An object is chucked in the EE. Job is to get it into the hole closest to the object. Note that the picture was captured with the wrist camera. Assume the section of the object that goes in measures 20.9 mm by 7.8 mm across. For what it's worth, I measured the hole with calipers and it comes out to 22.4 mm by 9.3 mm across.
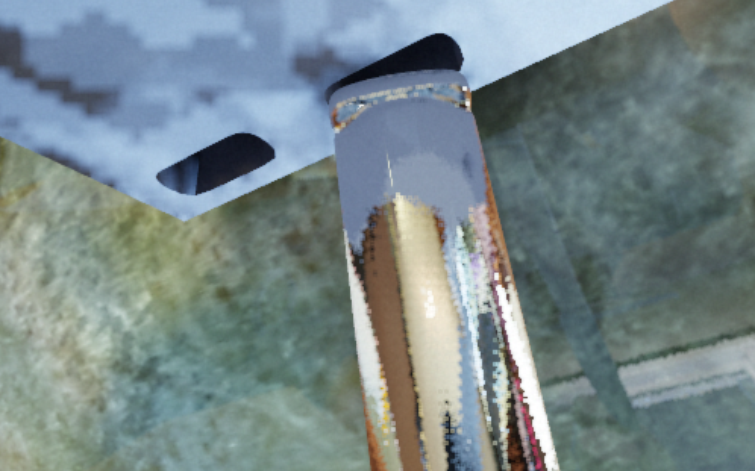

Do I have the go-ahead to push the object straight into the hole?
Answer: No. Roll the object 21 degrees counterclockwise, as seen from its rear end. Then push it straight in.
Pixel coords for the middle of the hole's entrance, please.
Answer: [393, 80]
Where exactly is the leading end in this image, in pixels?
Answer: [396, 88]
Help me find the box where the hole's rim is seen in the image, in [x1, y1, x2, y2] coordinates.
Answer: [325, 33, 464, 120]
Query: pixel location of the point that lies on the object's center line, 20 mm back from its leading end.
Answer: [415, 197]
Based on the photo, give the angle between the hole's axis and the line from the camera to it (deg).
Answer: 44 degrees
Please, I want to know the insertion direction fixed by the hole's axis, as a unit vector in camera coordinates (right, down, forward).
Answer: [-0.16, -0.84, 0.52]
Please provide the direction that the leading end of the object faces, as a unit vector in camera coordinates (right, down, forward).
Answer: [-0.15, -0.83, 0.54]
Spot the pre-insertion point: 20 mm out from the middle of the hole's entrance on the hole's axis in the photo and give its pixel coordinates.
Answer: [412, 187]
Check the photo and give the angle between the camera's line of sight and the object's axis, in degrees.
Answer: 44 degrees
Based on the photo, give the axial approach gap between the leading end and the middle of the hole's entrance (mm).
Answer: 1.9 mm
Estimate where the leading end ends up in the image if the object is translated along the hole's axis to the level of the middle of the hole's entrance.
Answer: [395, 79]
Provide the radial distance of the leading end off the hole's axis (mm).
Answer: 0.3 mm
